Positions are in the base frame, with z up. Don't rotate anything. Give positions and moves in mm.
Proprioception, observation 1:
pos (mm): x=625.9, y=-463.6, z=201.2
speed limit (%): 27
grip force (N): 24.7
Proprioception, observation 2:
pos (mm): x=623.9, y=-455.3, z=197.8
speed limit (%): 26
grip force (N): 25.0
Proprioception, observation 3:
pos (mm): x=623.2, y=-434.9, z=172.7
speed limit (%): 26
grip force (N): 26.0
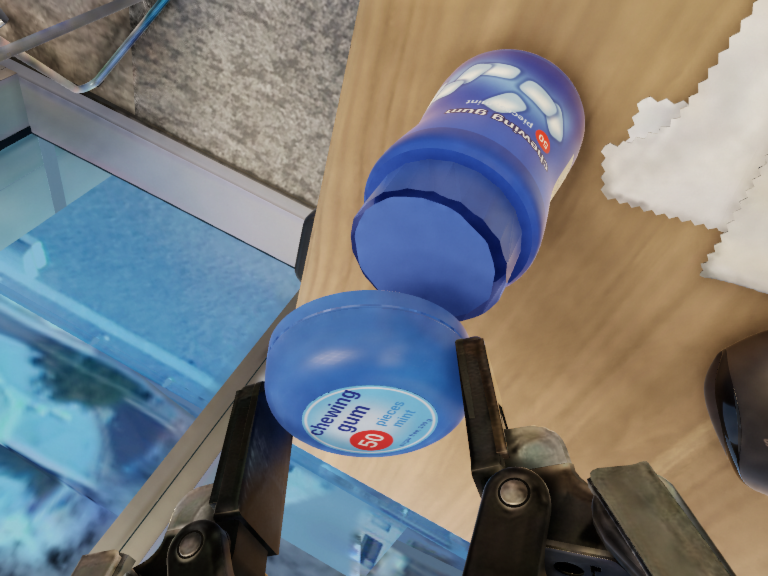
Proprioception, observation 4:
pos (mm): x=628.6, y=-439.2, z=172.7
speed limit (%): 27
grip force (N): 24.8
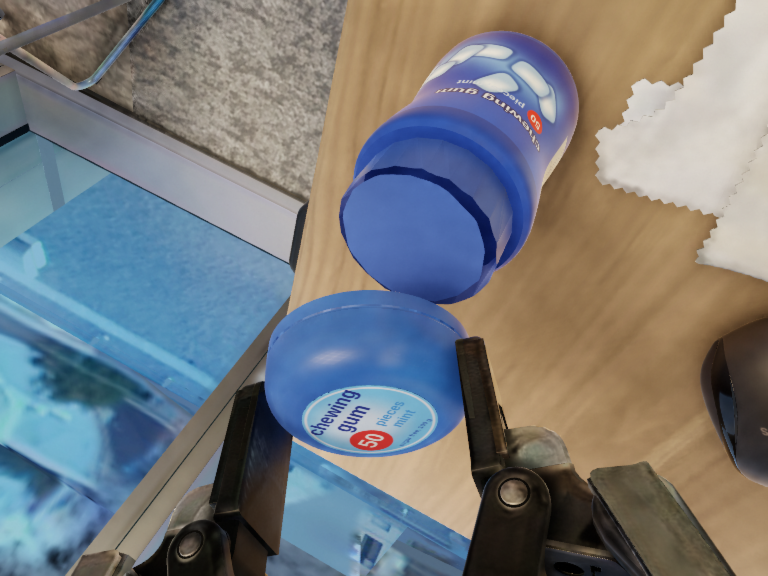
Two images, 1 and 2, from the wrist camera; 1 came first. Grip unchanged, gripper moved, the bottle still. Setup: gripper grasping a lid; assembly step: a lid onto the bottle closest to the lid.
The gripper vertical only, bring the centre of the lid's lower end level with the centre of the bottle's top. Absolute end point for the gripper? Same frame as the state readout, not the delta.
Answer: x=628.6, y=-439.2, z=145.9
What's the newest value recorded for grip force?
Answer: 24.8 N
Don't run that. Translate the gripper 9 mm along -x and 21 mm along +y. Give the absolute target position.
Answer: x=619.6, y=-418.2, z=172.7
